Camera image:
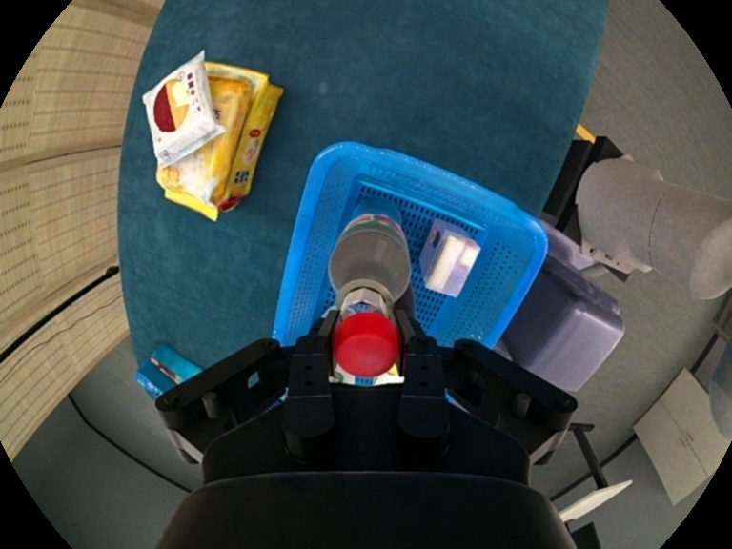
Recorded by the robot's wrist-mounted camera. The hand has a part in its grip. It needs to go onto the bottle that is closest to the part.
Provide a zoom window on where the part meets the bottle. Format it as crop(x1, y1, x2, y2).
crop(320, 270, 440, 390)
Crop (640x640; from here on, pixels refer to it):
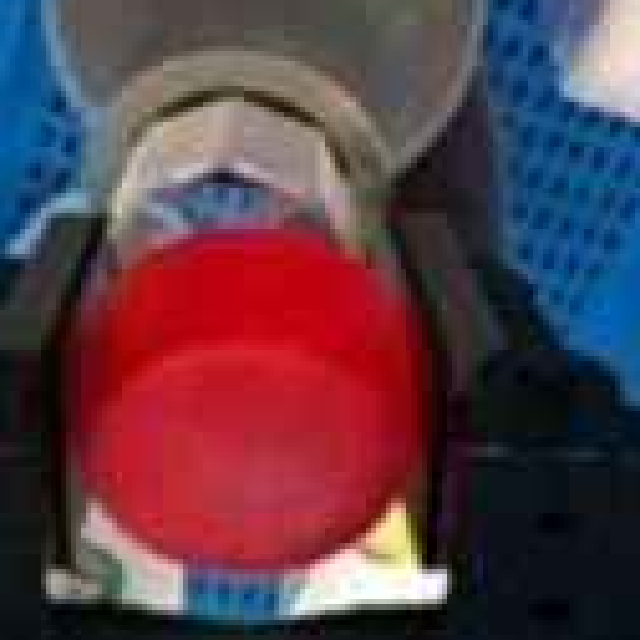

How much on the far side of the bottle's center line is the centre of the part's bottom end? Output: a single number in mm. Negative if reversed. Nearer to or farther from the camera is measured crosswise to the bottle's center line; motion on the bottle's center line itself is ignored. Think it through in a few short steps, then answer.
Leading end at (246, 359), bottle at (224, 264)
Gap along the axis ≈ 11.1 mm
Pushed straight on, it lands at (254, 292)
Its miss has a component of 24.5 px away from the camera
Scale that way ≈ 8.17 px/mm
Offset = 24.5 / 8.17 = 3.0 mm
Answer: 3.0
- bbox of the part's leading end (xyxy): [85, 223, 408, 477]
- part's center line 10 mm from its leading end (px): (246, 428)
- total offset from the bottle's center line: 4.5 mm
